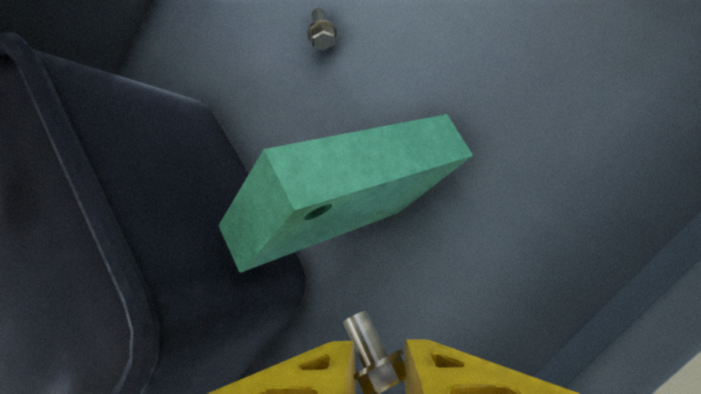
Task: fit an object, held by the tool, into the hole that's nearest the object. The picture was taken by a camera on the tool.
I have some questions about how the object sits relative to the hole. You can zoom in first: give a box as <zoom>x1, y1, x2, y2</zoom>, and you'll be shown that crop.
<zoom>240, 144, 490, 394</zoom>
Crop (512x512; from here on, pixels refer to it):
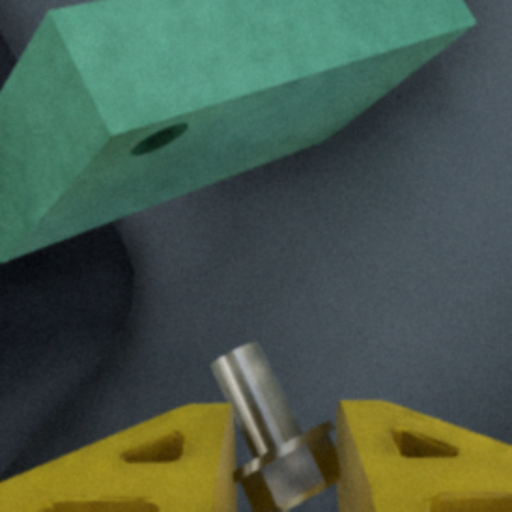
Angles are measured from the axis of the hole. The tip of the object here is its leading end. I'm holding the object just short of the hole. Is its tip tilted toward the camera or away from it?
Away from the camera.
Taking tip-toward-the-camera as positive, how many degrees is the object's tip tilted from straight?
-8 degrees
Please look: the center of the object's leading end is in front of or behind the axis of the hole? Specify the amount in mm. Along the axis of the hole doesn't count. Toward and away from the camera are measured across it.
in front, 3 mm
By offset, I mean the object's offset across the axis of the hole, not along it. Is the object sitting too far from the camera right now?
No
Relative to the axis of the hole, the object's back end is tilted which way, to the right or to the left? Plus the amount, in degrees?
left, 1°
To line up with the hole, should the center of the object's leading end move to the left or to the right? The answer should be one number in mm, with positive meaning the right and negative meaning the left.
+4
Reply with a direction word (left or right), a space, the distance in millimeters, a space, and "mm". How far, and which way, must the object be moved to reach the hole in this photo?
right 4 mm
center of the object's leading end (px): [234, 353]
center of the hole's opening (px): [159, 139]
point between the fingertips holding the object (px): [285, 442]
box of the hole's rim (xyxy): [130, 123, 188, 155]
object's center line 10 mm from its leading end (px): [275, 438]
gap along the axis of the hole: 27 mm
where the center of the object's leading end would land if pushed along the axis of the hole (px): [130, 147]
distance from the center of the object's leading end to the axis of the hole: 5 mm
